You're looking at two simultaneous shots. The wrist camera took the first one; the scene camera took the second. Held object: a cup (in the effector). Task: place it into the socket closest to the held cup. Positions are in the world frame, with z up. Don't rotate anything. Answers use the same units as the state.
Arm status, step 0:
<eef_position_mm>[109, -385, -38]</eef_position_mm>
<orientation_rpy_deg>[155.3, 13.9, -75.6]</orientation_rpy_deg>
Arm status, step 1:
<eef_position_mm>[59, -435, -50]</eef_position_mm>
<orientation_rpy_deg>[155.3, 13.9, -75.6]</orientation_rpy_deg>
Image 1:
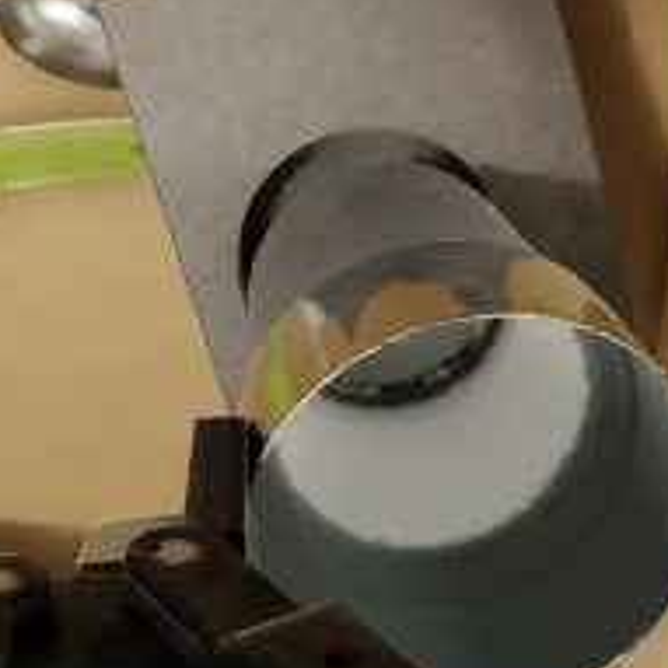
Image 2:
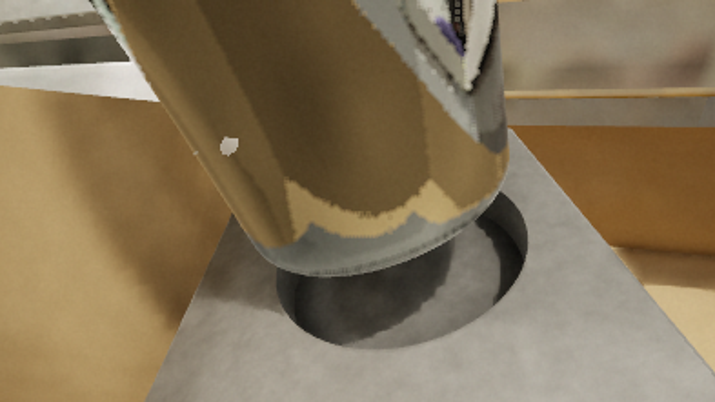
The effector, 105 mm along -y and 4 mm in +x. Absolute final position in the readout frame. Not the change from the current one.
[63, -540, -50]
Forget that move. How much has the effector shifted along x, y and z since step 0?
[-50, -50, -12]
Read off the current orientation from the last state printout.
[155.3, 13.9, -75.6]
